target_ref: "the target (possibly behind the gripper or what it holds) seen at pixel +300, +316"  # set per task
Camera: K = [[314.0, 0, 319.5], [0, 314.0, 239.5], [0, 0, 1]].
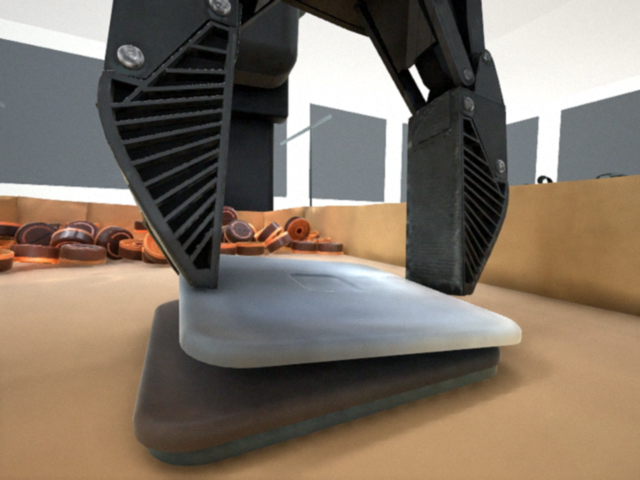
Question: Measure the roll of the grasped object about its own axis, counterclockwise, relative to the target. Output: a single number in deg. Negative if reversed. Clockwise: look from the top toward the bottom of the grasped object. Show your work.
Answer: Across its bottom, its midline runs from x=179, y=290 to x=423, y=294
Matched to the target, that would run from x=179, y=290 to x=423, y=294
So it's rolled about 0°
Final answer: 0
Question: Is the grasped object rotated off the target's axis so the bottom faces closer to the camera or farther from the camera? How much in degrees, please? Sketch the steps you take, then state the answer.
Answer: Bottom at x=322, y=292
10 mm back along its center line: x=327, y=258
If it were straight, that would be at x=323, y=257
The difference has a component of 0.1 px closer to the camera
At about 0.46 px/mm, that's 0.1 / 0.46 = 0.2 mm
Its top leans asin(0.2 / 10) = 1° that way, so its bottom points farther from the camera
Final answer: 1° farther
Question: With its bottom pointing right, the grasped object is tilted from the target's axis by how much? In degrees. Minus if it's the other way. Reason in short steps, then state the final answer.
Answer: Bottom at x=322, y=292
10 mm back along its center line: x=327, y=258
If it were straight, that would be at x=323, y=257
The difference has a component of 4.2 px right
At about 3.57 px/mm, that's 4.2 / 3.57 = 1.2 mm
Its top leans asin(1.2 / 10) = 7° that way, so its bottom points left
Final answer: -7
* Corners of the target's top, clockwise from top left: x=157, y=297, x=350, y=282, x=521, y=346, x=123, y=440
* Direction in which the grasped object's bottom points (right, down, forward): [-0.13, 0.99, 0.09]
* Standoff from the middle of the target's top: 6.3 mm
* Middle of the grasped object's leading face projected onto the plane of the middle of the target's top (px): x=322, y=314
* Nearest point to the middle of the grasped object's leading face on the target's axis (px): x=301, y=294
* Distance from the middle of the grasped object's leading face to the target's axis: 6.4 mm
